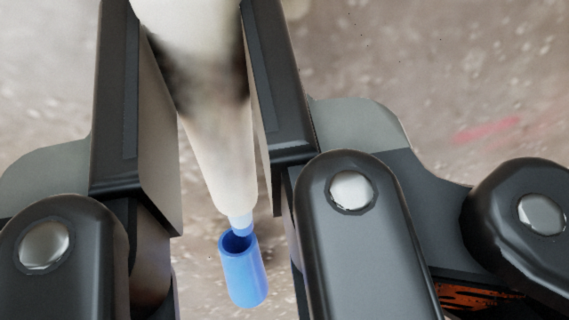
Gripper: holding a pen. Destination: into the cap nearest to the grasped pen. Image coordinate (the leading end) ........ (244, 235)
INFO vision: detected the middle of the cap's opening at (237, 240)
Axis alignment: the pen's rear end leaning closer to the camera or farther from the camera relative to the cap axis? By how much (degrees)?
13 degrees closer

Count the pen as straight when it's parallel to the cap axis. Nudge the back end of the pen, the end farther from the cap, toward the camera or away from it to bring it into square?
Away from it

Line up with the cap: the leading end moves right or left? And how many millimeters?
3.3 mm left

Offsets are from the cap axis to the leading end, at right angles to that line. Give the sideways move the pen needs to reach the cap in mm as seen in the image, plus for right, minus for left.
-3.3 mm

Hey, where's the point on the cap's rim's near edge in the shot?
(239, 253)

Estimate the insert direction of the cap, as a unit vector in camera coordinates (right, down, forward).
[0.06, 0.75, 0.66]

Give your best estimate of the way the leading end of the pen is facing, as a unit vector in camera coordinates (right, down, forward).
[0.01, 0.59, 0.80]

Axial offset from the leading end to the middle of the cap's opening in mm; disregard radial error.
2.2 mm

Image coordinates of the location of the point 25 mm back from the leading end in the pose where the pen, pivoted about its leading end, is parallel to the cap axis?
(234, 188)

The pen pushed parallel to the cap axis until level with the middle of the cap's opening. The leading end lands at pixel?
(245, 238)
